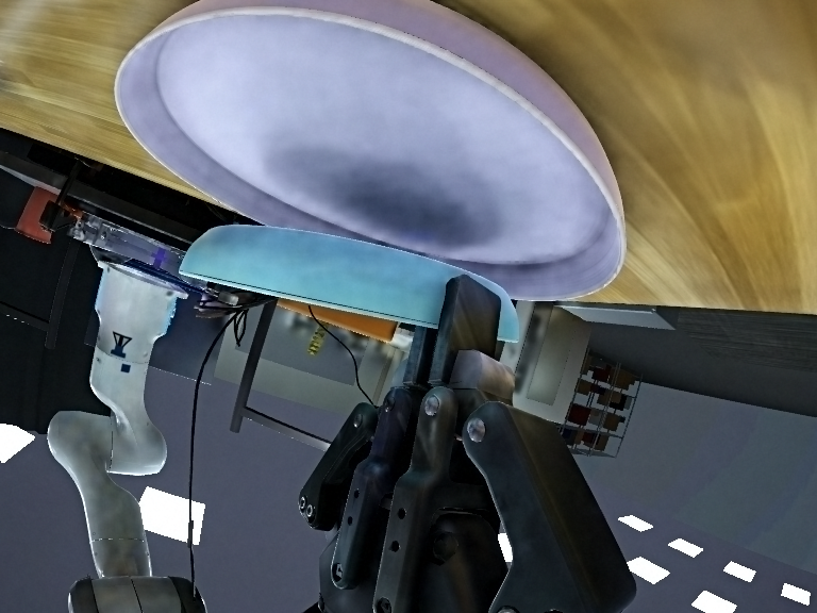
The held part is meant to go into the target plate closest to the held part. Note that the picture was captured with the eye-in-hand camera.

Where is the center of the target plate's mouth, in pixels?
(349, 216)

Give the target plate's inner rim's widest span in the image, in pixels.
531 px

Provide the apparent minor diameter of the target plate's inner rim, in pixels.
215 px

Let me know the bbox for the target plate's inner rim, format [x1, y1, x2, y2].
[119, 19, 620, 299]

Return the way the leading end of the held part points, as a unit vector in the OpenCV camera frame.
[0.20, -0.98, 0.03]

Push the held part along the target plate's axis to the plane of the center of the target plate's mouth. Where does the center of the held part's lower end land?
(367, 237)

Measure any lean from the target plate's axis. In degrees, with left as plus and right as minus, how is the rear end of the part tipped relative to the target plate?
-8°

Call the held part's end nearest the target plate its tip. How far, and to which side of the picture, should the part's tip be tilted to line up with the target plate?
8° to the right

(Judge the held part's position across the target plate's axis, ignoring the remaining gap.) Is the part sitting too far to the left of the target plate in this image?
No

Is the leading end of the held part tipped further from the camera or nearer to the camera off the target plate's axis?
nearer

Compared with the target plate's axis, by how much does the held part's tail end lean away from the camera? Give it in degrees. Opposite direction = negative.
2

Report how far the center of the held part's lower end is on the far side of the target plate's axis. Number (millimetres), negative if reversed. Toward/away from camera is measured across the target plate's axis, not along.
28

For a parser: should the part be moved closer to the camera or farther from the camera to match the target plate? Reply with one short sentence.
It should be moved closer to the camera.
